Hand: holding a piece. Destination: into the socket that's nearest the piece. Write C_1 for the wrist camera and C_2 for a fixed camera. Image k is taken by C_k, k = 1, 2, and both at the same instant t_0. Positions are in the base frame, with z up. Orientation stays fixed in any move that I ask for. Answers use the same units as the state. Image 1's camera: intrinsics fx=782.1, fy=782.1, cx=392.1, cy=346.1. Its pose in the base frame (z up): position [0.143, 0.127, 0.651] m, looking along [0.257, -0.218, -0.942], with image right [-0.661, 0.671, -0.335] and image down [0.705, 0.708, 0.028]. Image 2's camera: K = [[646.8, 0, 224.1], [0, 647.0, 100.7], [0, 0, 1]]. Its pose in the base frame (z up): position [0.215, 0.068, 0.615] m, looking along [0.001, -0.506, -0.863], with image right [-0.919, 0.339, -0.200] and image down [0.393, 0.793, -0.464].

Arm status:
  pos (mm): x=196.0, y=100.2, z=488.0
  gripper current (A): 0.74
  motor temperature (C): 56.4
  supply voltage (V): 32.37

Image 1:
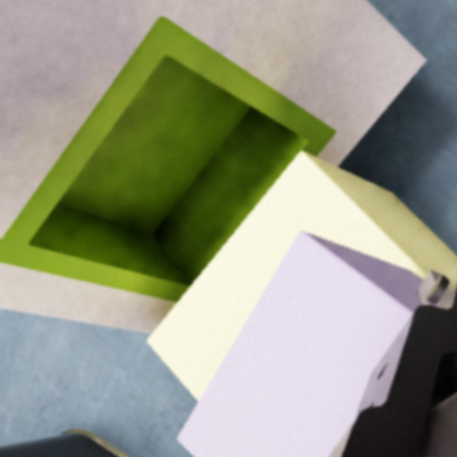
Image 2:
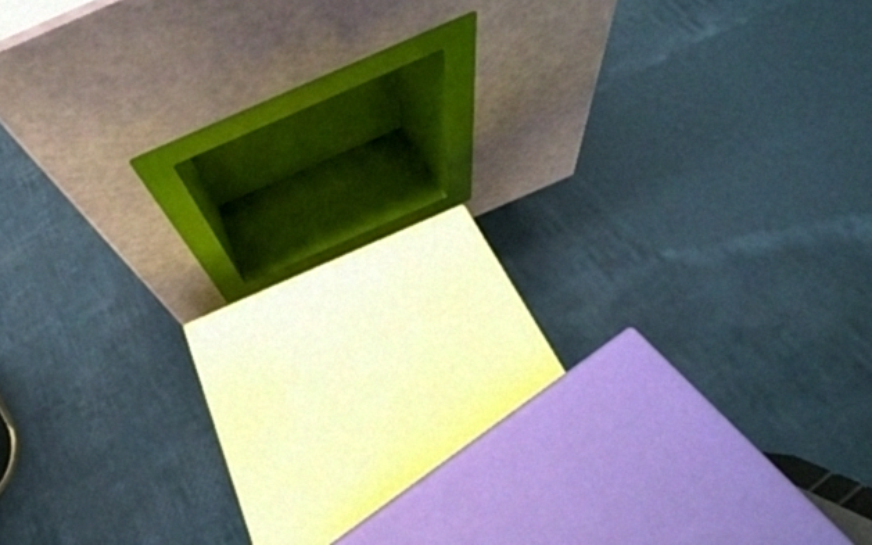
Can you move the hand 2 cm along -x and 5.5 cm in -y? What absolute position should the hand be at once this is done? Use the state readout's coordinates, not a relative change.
x=176.0, y=45.2, z=488.0
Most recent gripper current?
0.74 A
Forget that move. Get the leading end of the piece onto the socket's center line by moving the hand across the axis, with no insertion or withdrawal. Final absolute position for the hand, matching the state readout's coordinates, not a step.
x=196.1, y=100.2, z=488.2
